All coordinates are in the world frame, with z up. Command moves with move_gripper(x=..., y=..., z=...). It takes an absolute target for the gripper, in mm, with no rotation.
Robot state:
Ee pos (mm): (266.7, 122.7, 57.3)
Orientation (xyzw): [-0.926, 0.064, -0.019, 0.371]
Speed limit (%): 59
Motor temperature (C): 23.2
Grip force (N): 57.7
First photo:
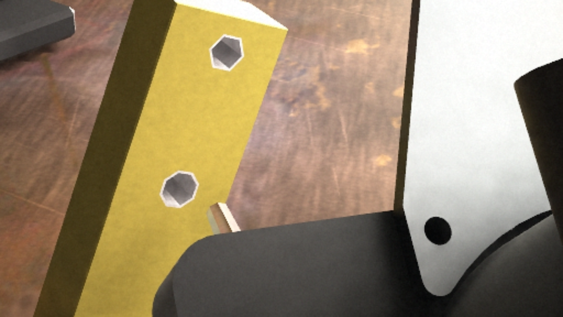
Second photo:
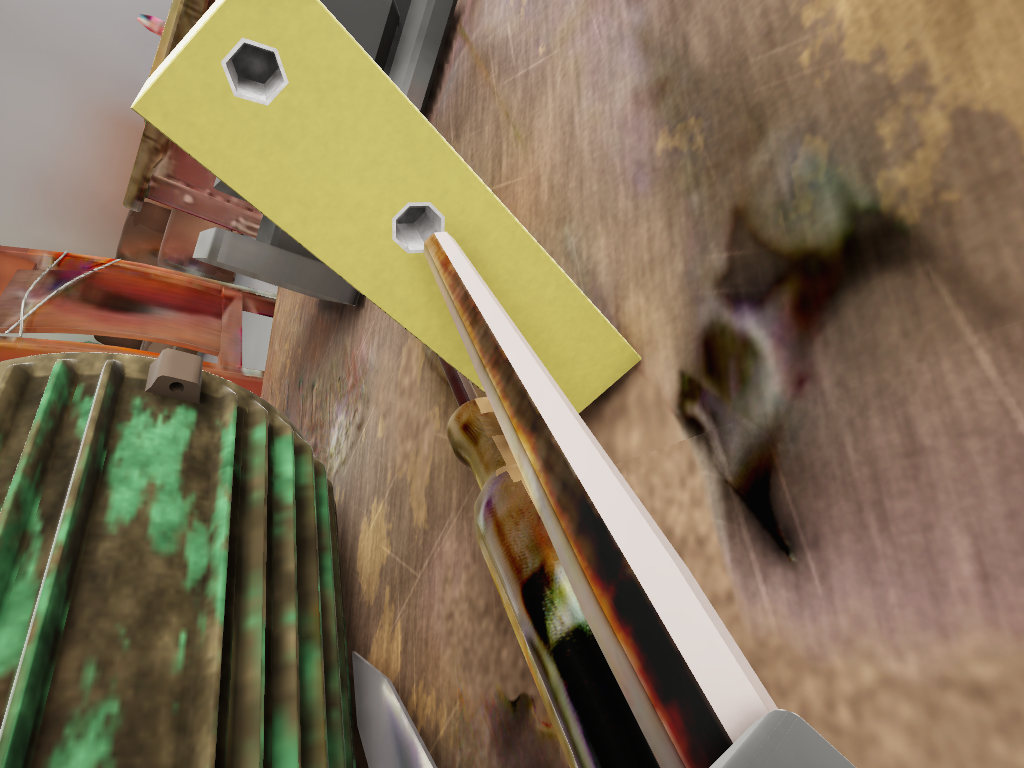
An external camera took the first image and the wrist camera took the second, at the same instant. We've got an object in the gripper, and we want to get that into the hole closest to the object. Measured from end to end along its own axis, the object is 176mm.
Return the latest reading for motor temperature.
23.2 C

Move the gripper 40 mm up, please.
move_gripper(x=266.7, y=122.7, z=97.3)
